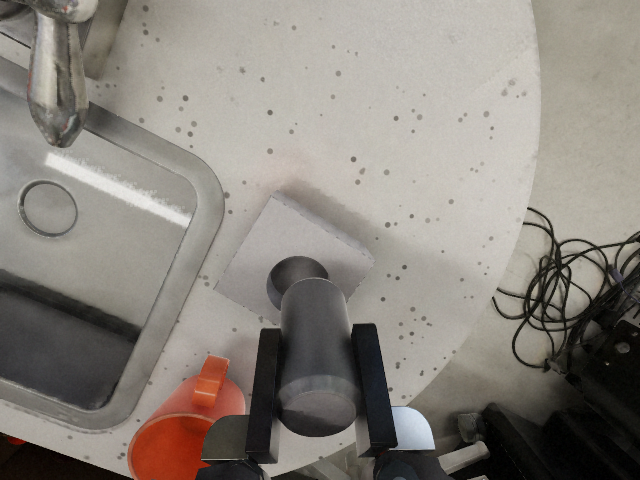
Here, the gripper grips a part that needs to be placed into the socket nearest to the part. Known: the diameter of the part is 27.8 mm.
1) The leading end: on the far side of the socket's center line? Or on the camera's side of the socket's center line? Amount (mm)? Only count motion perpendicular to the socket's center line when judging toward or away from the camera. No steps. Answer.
2 mm to the far side
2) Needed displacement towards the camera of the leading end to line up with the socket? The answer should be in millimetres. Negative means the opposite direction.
2
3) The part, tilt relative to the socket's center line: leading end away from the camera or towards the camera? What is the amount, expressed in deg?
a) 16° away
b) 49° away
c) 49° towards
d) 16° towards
d
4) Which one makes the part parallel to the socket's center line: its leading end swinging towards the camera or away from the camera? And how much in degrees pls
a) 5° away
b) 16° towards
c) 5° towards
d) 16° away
d
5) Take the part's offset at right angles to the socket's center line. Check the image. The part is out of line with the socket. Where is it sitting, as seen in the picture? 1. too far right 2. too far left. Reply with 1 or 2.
1
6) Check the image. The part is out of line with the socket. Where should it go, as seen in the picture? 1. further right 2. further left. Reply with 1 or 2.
2
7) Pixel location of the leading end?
x=313, y=298
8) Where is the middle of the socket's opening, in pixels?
x=298, y=286
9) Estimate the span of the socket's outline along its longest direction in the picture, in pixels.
64
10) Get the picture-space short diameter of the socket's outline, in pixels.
60
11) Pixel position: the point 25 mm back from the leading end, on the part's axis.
x=315, y=341
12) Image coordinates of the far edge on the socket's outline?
x=298, y=316
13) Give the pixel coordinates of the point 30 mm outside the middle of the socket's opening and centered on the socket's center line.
x=297, y=315
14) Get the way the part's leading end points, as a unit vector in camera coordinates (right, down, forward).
[-0.05, -0.48, 0.88]
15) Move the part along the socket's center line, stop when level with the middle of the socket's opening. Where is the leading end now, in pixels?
x=312, y=290
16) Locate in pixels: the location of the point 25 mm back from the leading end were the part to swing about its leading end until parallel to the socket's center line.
x=314, y=325
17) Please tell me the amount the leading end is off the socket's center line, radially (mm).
7
